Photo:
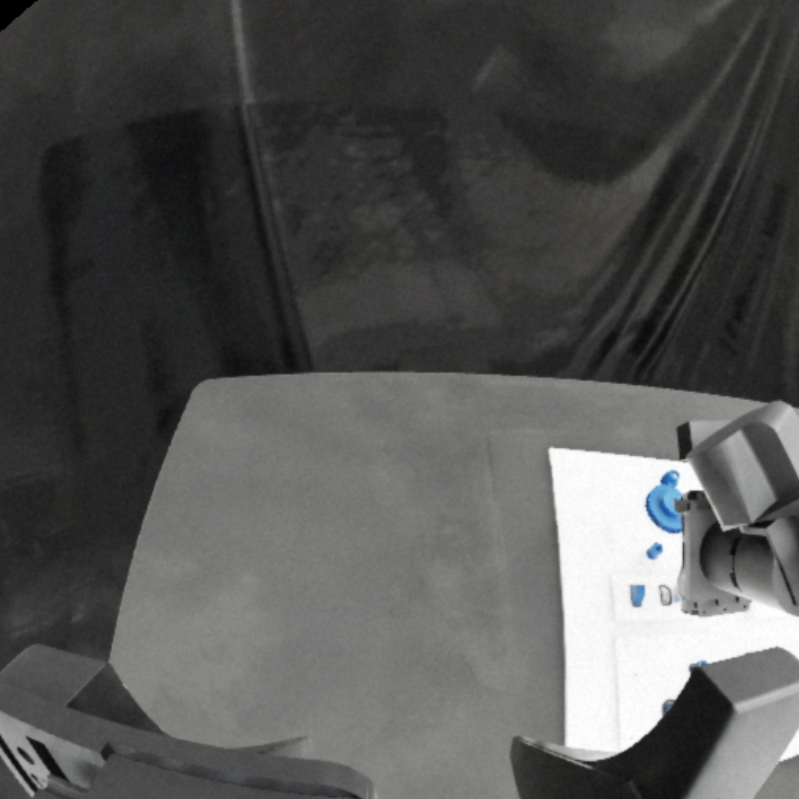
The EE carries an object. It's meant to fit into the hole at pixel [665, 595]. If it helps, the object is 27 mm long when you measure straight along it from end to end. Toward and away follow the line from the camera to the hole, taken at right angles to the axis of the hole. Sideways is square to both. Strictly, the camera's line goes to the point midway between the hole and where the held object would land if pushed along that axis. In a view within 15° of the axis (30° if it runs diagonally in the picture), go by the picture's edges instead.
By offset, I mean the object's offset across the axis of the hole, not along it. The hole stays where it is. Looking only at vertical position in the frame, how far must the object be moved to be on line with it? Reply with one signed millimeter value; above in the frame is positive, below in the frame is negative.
+7.3 mm
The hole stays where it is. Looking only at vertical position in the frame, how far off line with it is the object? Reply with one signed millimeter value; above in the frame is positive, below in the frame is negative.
-7.3 mm
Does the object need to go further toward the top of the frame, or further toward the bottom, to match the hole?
Further toward the top
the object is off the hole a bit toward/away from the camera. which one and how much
away, 11.3 mm
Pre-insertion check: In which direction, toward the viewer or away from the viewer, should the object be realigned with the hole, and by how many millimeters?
Toward the viewer, 11.3 mm
